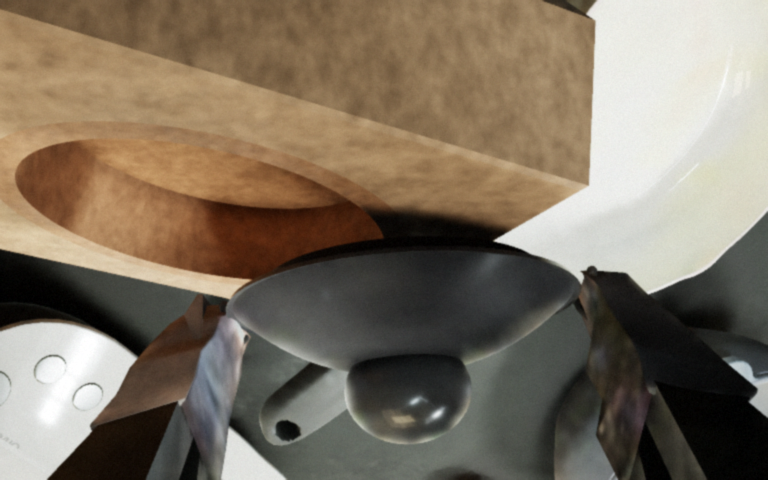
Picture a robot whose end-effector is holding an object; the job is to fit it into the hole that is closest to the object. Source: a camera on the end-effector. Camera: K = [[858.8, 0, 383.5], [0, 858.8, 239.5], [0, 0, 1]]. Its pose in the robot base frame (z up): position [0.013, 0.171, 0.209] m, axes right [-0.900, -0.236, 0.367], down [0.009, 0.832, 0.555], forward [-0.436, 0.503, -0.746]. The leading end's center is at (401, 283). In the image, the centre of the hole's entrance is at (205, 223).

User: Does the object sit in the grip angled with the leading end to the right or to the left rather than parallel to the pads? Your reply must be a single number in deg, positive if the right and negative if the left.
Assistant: -1

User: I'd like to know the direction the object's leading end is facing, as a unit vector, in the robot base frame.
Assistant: [-0.10, -0.60, -0.79]

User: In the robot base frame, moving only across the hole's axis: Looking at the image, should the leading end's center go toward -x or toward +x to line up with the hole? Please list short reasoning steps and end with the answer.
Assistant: Move to the right ≈ -34.6 mm, along [-0.92, -0.05, 0.38]
Move away from the viewer ≈ 1.3 mm, along [-0.28, 0.77, -0.57]
x: -34.6 × -0.92 + 1.3 × -0.28 = 31.5 mm
Final answer: +x

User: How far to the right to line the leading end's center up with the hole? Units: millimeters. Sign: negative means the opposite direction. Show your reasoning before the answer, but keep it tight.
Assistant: Leading end at (401, 283), hole at (205, 223)
Gap along the axis ≈ 5.7 mm
Pushed straight in, it lands at (405, 252)
Its miss has a component of 202.5 px to the right
Scale that way ≈ 5.85 px/mm
Offset = 202.5 / 5.85 = 34.6 mm
Final answer: -34.6

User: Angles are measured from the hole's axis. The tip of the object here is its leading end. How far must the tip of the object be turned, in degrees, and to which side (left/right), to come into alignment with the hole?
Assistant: 10 degrees, right

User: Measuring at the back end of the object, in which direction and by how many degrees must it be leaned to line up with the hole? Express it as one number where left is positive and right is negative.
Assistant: +10°

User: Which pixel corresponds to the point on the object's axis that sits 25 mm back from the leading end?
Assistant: (411, 432)

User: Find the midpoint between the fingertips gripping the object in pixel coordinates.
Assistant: (404, 300)

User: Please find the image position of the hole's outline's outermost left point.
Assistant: (20, 193)

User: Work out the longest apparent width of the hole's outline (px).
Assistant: 375 px

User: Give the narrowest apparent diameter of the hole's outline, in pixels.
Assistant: 123 px

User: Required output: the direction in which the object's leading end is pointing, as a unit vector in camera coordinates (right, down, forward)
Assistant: [-0.06, -0.94, 0.34]

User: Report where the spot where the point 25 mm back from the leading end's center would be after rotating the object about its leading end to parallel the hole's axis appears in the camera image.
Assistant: (384, 431)

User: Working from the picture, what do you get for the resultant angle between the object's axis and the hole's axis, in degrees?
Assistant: 10°
